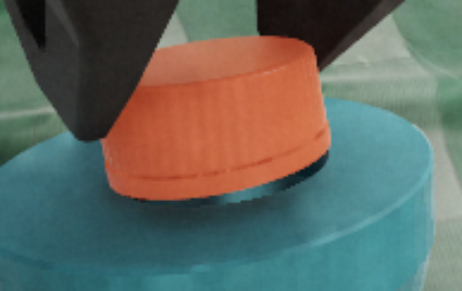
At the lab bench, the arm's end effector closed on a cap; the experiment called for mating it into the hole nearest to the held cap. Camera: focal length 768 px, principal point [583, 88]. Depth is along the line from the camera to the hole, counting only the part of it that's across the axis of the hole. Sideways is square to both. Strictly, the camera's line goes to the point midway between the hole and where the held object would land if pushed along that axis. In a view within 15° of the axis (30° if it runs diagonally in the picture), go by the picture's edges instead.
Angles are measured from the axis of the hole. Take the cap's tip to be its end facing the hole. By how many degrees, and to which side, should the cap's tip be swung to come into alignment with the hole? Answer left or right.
4 degrees, left
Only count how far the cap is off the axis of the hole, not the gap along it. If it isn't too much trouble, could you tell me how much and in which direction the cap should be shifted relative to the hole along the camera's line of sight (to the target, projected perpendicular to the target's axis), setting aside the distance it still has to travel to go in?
6.4 mm away from the camera
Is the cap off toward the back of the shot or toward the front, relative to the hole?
Toward the front
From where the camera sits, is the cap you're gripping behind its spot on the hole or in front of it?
In front
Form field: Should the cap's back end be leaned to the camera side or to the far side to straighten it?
The back end should be leaned 4° to the camera side.
